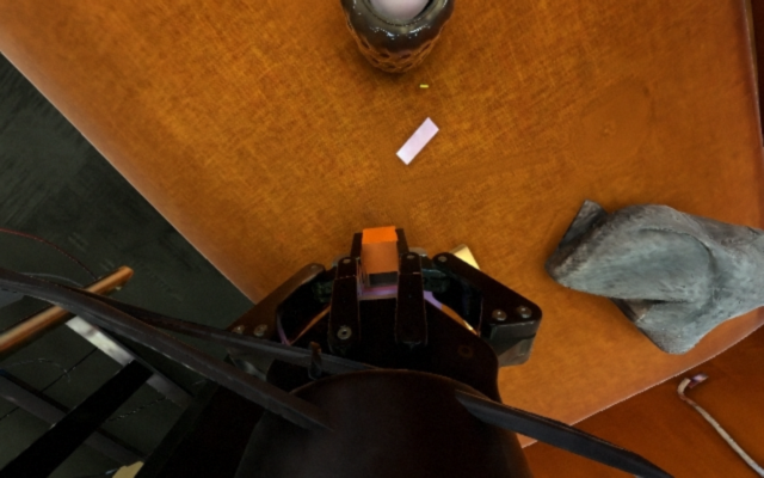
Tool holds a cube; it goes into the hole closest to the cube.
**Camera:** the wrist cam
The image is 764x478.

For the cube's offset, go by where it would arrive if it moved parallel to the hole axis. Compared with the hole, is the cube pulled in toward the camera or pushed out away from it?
Pulled in
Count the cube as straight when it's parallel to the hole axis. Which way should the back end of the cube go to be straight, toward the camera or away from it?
Away from the camera, by 5.5°.
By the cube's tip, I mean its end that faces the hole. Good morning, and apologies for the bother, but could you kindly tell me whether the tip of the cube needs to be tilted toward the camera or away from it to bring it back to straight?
Toward
